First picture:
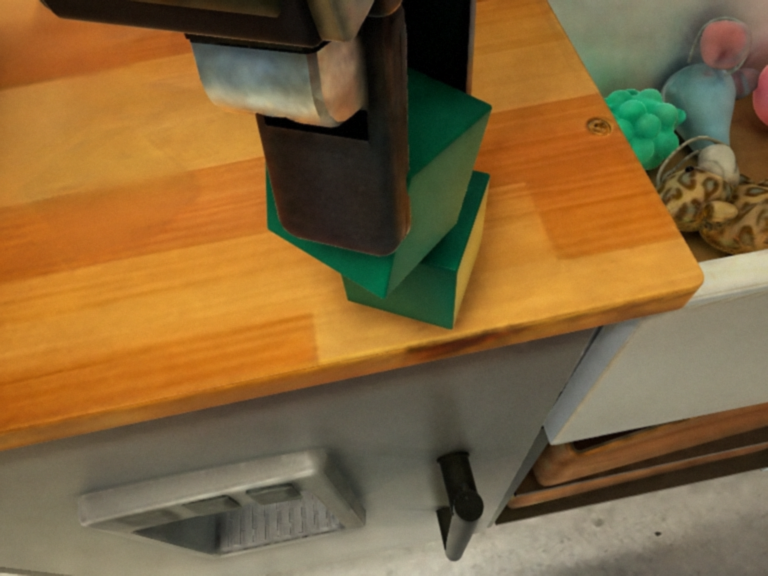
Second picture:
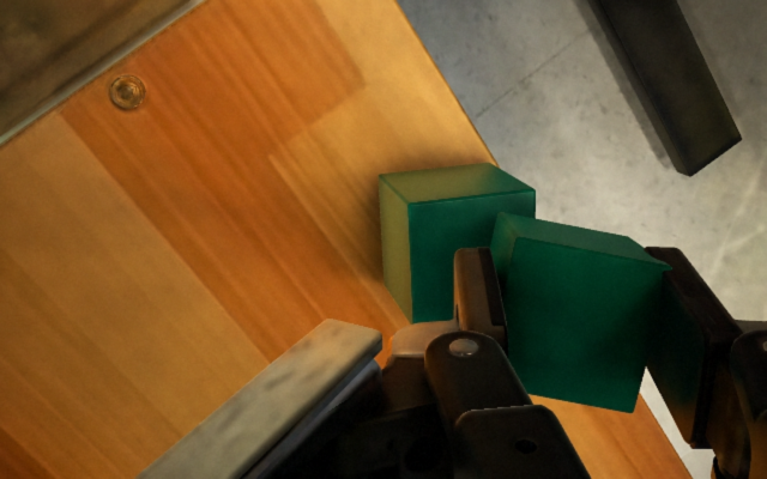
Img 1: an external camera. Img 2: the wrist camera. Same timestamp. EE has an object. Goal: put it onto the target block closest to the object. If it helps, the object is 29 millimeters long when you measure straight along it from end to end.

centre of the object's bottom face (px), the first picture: (365, 226)
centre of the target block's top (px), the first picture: (412, 204)
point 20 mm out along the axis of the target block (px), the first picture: (410, 141)
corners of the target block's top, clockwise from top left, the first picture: (374, 147), (491, 172), (457, 272), (329, 239)
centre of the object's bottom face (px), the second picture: (548, 288)
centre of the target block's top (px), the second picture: (474, 260)
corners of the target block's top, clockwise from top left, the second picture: (407, 203), (537, 188), (536, 313), (413, 332)
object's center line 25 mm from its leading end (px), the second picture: (572, 321)
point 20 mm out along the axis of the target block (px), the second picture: (508, 292)
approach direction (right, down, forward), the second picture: [-0.23, -0.30, 0.93]
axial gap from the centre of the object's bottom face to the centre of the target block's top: 7.6 mm
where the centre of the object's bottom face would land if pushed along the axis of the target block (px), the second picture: (534, 276)
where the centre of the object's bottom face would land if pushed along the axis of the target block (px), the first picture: (368, 247)
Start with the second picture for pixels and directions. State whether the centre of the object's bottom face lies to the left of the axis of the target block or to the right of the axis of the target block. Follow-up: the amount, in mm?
right, 14.4 mm
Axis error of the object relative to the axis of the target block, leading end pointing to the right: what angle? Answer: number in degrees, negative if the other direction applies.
14
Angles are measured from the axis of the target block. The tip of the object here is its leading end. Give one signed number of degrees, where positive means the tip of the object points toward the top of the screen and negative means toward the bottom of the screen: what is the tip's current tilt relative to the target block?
-7
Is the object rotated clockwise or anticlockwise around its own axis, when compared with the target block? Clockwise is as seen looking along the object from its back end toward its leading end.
clockwise
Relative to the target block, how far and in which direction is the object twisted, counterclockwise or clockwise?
It's twisted 15° clockwise.
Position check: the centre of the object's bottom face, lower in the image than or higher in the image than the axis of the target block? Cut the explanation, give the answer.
lower
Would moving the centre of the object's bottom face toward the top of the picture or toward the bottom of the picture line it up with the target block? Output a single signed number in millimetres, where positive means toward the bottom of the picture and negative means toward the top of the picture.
-4.9
